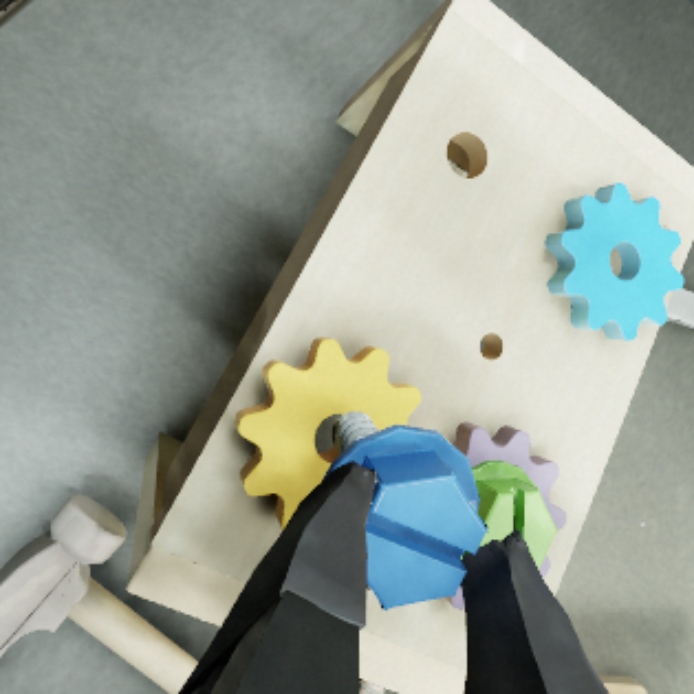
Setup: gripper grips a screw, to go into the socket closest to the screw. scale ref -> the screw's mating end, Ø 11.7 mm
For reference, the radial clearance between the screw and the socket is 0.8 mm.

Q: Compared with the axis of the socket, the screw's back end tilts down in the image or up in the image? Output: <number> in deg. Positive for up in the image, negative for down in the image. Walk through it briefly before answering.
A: Leading end at x=351, y=430
50 mm back along its center line: x=407, y=524
If it were straight, that would be at x=431, y=484
The difference has a component of 38.0 px down in the image
At about 5.31 px/mm, that's 38.0 / 5.31 = 7.2 mm
Its back end leans asin(7.2 / 50) = 8° that way, so its leading end points up in the image
Answer: -8
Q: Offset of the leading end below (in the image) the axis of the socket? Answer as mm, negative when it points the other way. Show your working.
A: Leading end at x=351, y=430, socket at x=338, y=438
Gap along the axis ≈ 1.6 mm
Pushed straight in, it lands at x=349, y=429
Its miss has a component of 8.0 px up in the image
Scale that way ≈ 3.69 px/mm
Offset = 8.0 / 3.69 = 2.2 mm
Answer: -2.2
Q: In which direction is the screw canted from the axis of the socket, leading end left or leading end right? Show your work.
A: Leading end at x=351, y=430
50 mm back along its center line: x=407, y=524
If it were straight, that would be at x=431, y=484
The difference has a component of 22.6 px left
At about 4.75 px/mm, that's 22.6 / 4.75 = 4.8 mm
Its back end leans asin(4.8 / 50) = 6° that way, so its leading end points right
Answer: Right
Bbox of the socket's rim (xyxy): [314, 413, 360, 463]
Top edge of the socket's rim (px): x=338, y=413
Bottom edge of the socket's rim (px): x=337, y=463
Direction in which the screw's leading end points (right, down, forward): [-0.26, -0.08, 0.96]
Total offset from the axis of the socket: 3.9 mm
